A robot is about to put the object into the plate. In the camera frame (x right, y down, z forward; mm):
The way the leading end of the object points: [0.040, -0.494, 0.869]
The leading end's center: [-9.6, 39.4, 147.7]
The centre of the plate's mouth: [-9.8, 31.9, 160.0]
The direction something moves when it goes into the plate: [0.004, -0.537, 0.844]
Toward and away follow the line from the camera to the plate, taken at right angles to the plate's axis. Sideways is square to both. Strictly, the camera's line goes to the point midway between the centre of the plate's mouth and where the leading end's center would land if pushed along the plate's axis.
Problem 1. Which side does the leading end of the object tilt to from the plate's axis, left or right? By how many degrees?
right, 2°
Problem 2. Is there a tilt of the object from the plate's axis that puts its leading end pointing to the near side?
no
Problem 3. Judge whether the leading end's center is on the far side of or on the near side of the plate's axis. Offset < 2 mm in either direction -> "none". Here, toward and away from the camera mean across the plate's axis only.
none
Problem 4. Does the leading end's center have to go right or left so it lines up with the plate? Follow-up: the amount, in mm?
left, 0.2 mm
